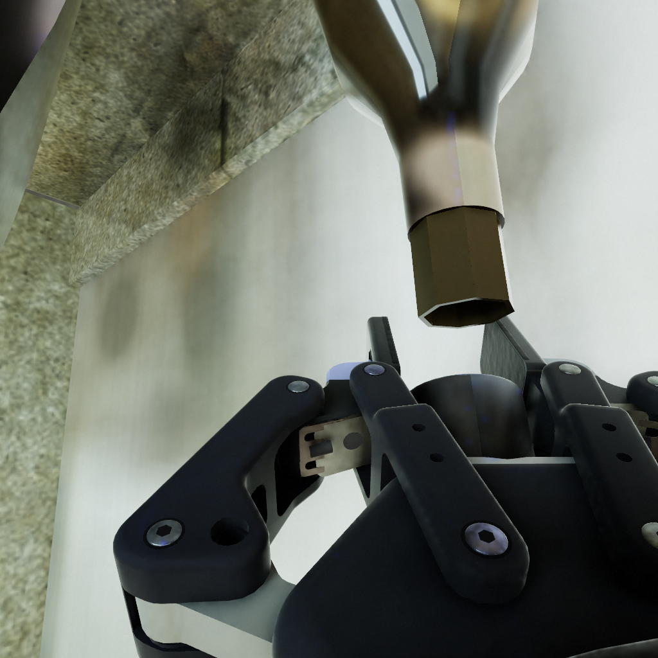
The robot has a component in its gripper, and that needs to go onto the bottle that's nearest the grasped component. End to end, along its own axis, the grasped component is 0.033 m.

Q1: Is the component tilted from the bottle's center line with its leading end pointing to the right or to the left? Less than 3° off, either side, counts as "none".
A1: none

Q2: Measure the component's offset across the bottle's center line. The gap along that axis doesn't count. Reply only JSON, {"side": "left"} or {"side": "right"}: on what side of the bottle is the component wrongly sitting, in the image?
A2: {"side": "left"}

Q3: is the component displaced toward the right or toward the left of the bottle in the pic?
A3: toward the left

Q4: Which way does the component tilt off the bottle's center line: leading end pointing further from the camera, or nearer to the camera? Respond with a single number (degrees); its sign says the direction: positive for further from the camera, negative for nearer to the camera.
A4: 13

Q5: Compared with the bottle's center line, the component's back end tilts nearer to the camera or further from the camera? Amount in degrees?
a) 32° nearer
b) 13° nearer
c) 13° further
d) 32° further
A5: b

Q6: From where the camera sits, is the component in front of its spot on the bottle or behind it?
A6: behind

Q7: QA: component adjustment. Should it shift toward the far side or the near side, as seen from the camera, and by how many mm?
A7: Near side, 3.8 mm

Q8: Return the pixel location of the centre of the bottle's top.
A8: x=466, y=314

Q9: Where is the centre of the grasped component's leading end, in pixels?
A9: x=460, y=396

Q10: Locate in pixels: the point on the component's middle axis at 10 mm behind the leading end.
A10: x=465, y=432

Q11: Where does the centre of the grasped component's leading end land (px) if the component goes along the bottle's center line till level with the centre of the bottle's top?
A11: x=451, y=320
